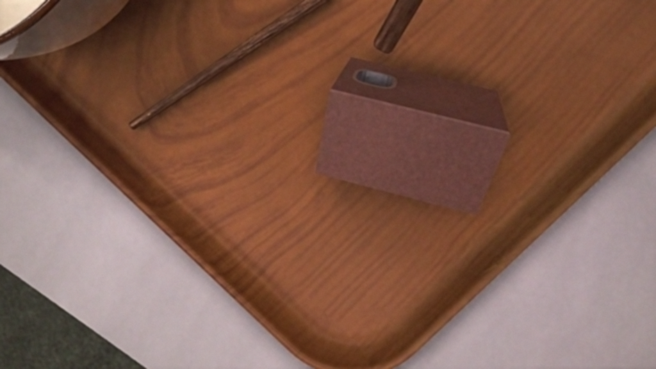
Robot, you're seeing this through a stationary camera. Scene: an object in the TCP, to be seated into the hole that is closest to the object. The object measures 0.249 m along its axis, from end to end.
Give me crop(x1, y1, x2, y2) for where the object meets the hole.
crop(320, 0, 450, 130)
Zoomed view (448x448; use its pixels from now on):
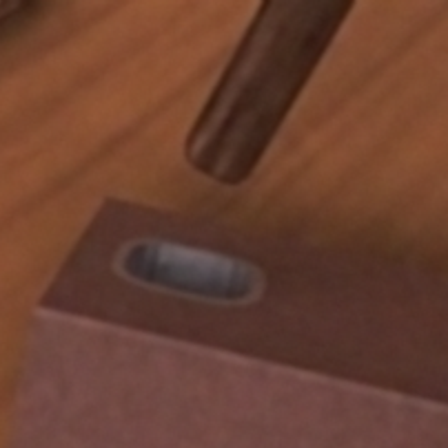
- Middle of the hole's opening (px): (189, 270)
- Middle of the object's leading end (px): (215, 161)
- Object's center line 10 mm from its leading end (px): (274, 58)
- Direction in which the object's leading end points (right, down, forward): [-0.37, 0.58, 0.72]
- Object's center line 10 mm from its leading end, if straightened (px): (243, 35)
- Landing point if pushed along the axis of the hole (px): (186, 287)
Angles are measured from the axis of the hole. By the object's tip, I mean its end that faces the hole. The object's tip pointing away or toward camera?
away
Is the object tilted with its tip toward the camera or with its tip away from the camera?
It's tilted 14.7° with its tip away from the camera.
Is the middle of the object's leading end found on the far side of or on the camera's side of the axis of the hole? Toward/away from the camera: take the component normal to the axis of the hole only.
Camera's side
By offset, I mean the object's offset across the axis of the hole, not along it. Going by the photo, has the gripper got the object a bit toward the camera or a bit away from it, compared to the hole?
A bit toward the camera, 4.5 mm.
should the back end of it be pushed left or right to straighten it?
left
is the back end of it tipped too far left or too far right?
right
